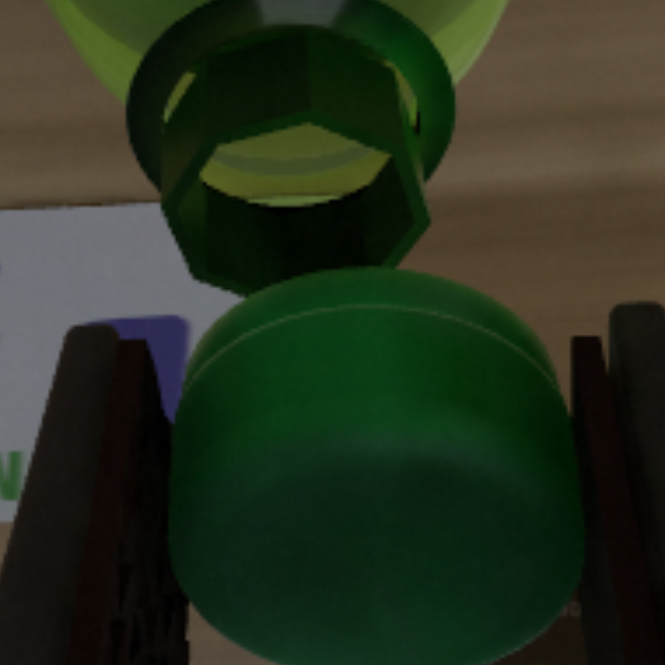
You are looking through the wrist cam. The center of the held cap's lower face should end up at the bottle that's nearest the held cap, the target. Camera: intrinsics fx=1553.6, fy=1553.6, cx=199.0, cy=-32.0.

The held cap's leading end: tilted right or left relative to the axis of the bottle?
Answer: right

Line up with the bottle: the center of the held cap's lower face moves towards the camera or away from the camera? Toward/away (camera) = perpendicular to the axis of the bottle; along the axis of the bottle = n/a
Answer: away

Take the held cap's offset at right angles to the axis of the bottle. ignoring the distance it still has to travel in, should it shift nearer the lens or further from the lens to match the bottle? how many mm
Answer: further from the lens, 1.8 mm

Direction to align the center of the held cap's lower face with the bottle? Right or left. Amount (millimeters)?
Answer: left, 4.8 mm

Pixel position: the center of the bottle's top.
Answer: (296, 215)

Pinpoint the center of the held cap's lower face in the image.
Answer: (369, 401)

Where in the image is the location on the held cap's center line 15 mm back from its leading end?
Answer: (375, 571)

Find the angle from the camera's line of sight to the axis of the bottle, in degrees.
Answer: 44°

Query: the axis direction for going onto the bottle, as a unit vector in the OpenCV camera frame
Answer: [0.01, -0.56, 0.83]

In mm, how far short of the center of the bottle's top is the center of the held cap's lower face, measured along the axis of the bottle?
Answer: 23.1 mm

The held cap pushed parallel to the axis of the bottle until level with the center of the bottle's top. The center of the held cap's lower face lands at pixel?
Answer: (347, 197)

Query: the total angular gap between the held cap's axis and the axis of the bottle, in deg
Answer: 3°
